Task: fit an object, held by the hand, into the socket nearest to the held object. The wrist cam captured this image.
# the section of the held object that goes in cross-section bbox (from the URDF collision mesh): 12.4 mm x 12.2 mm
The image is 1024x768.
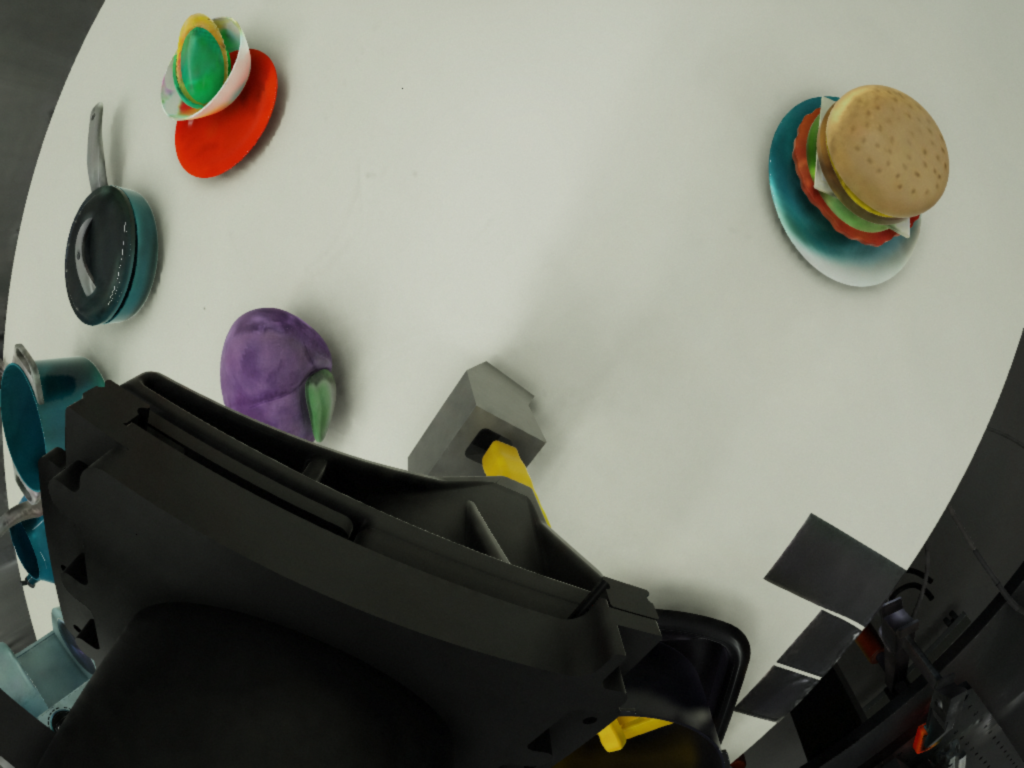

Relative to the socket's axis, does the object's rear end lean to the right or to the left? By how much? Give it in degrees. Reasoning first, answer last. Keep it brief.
Leading end at [498, 452]
10 mm back along its center line: [503, 465]
If it were straight, that would be at [502, 465]
The difference has a component of 0.4 px to the right
At about 2.58 px/mm, that's 0.4 / 2.58 = 0.2 mm
Its rear end leans asin(0.2 / 10) = 1° that way, so its leading end points to the left
So: Right, 1 deg

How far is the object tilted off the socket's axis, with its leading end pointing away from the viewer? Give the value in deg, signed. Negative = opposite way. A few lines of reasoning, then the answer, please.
If it were straight, the object would be seen about 34° from end-on
It's seen about 34° from end-on
Its rear end leans 34 - 34 = 0°
So: 0

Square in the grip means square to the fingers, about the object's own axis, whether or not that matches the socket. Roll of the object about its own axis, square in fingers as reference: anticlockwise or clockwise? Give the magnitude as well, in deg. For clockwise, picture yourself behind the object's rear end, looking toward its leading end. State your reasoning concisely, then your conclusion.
Across its leading end, its midline runs from [492, 461] to [505, 441]
Square in the fingers, that would run from [492, 462] to [504, 441]
So it's rolled about 2° clockwise
So: Clockwise, 2 deg

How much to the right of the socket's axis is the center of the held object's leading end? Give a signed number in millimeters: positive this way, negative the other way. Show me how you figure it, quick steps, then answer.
Leading end at [498, 452], socket at [488, 448]
Gap along the axis ≈ 1.8 mm
Pushed straight in, it lands at [497, 449]
Its miss has a component of 8.6 px to the right
Scale that way ≈ 2.45 px/mm
Offset = 8.6 / 2.45 = 3.5 mm
So: +3.5

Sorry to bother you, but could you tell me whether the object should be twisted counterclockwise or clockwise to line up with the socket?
Clockwise

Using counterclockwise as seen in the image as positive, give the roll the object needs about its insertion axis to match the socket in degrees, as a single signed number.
-5

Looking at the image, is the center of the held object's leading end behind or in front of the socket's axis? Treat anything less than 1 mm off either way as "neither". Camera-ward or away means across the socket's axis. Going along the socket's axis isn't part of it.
Behind

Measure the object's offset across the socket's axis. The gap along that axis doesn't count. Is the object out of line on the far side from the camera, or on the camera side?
On the far side from the camera, 1.6 mm.
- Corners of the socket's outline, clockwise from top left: [483, 426], [515, 442], [493, 470], [462, 455]
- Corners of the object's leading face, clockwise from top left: [493, 437], [516, 446], [503, 466], [480, 457]
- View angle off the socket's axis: 33 deg
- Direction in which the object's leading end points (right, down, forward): [-0.21, -0.41, 0.89]
